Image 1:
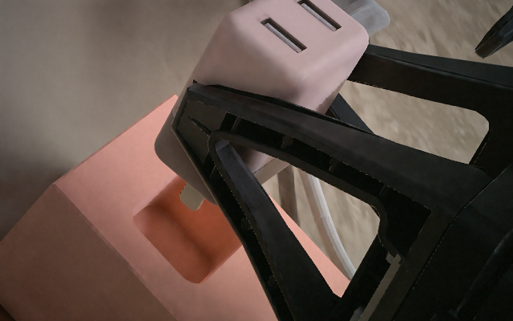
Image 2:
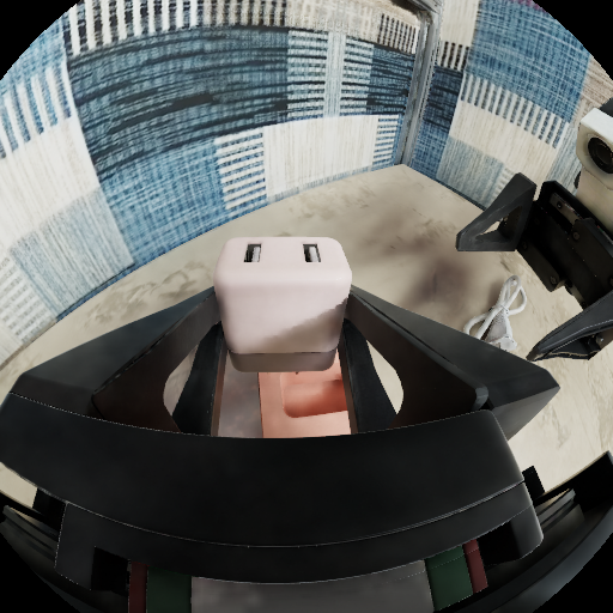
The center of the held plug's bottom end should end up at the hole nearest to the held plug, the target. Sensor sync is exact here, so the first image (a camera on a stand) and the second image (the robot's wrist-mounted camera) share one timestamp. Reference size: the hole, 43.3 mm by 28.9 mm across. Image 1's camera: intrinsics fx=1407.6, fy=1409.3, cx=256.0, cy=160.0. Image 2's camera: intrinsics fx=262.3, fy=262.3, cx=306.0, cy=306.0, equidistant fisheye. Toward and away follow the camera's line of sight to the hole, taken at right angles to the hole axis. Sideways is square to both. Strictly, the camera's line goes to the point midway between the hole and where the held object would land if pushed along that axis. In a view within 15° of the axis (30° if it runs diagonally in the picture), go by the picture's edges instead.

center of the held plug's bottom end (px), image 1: [200, 196]
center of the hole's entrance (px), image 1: [199, 217]
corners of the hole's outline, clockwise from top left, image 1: [124, 214], [202, 150], [267, 220], [195, 290]
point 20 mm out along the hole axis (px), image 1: [237, 181]
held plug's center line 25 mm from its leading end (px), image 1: [238, 130]
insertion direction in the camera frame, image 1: [-0.56, 0.54, 0.63]
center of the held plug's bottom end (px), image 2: [282, 370]
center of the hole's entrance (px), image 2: [321, 388]
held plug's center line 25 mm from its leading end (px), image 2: [282, 334]
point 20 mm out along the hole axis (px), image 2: [325, 375]
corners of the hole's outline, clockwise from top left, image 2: [278, 369], [353, 360], [364, 407], [284, 419]
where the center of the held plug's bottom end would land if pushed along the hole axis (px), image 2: [284, 387]
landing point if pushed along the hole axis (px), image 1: [154, 240]

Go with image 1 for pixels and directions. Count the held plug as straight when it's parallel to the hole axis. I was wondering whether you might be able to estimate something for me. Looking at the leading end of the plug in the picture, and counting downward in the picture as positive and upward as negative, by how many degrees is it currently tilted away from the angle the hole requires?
+12°

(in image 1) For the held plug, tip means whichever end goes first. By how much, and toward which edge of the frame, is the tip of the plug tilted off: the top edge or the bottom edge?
12° toward the bottom edge

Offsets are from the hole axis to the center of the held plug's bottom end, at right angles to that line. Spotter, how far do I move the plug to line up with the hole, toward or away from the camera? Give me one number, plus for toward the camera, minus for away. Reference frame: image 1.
-20 mm

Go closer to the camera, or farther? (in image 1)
Farther.

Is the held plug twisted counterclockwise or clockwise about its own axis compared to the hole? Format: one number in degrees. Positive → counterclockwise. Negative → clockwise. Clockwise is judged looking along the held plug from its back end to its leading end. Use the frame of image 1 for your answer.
-4

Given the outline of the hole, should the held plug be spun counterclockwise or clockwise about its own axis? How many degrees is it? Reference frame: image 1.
4° counterclockwise
